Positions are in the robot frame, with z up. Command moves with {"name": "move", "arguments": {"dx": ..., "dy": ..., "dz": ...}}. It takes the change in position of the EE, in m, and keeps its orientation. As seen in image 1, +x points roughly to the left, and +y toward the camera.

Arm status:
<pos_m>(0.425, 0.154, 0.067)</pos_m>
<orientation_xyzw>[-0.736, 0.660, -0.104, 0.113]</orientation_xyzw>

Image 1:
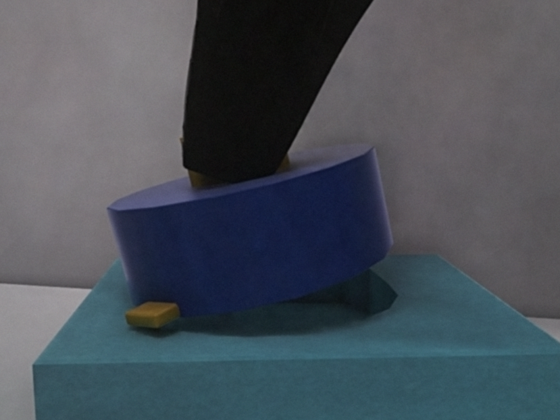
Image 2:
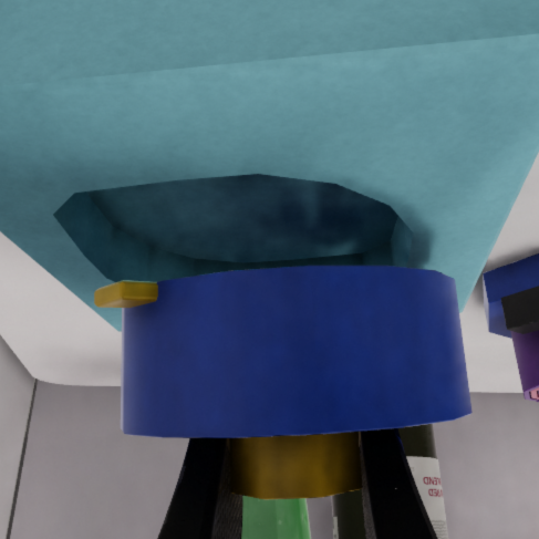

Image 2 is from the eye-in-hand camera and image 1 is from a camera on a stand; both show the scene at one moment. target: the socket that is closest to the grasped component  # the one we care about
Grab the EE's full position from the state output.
(0.425, 0.154, 0.067)
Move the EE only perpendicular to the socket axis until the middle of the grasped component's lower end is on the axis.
{"name": "move", "arguments": {"dx": -0.001, "dy": -0.008, "dz": 0.000}}
